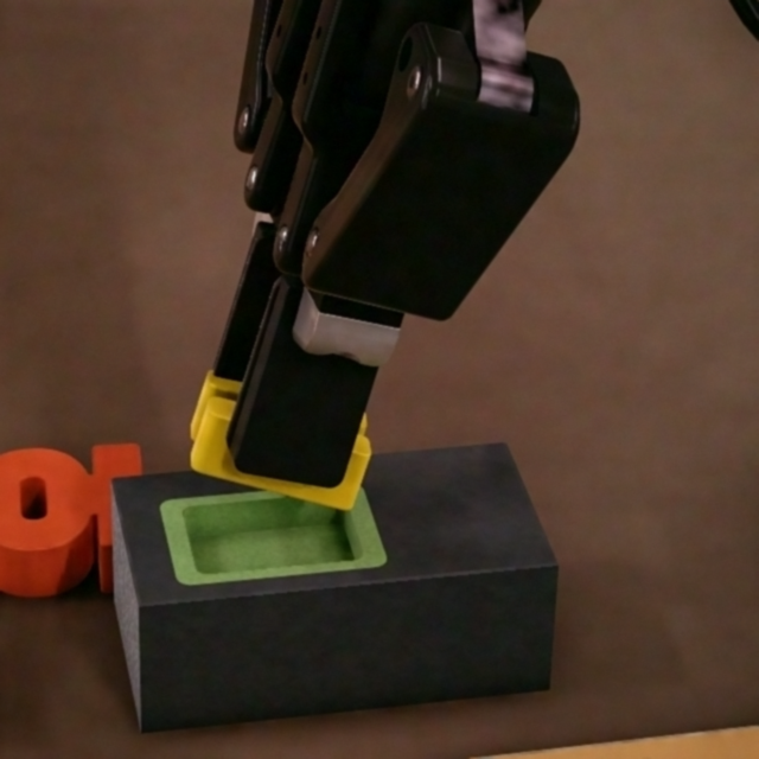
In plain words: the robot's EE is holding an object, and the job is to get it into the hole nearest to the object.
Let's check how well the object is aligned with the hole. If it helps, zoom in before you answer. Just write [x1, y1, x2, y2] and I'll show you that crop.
[50, 280, 410, 640]
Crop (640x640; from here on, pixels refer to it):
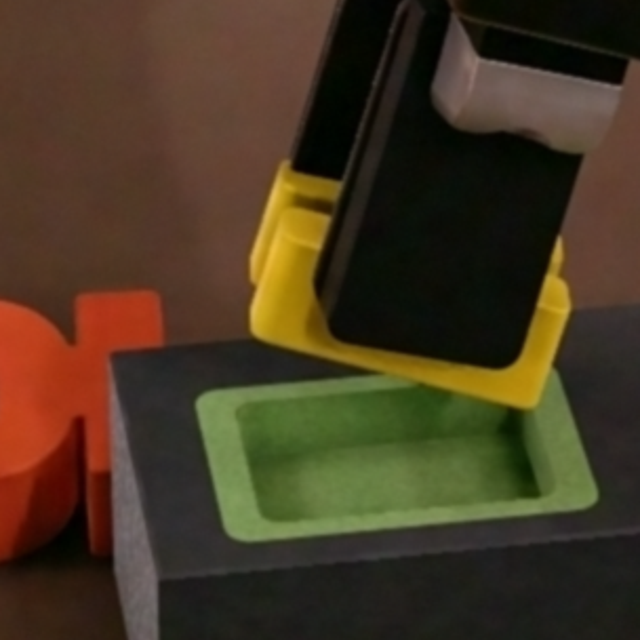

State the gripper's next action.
Swing the object's rear end 16° left and 10° toward the camera, pivoting on its leading end. Turn it 9° counterclockwise, as seen from its rear end. Shift the object 1 mm right. Then slide it straight in.

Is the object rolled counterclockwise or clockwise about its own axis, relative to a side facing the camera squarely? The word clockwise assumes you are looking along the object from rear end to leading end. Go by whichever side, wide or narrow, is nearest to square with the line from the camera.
Counterclockwise

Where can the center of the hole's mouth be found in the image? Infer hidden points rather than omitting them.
x=394, y=448

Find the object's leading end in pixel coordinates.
x=391, y=334

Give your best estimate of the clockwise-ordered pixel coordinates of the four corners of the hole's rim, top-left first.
x=232, y=403, x=521, y=376, x=561, y=495, x=261, y=524

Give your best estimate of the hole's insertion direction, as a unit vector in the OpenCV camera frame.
[-0.03, 0.84, 0.54]

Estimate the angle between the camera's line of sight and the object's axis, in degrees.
67°

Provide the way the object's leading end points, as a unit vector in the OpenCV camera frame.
[-0.30, 0.88, 0.36]

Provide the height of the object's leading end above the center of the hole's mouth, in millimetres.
15 mm

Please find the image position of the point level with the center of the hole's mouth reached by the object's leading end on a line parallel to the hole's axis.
x=390, y=448

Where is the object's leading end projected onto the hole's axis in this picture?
x=395, y=334
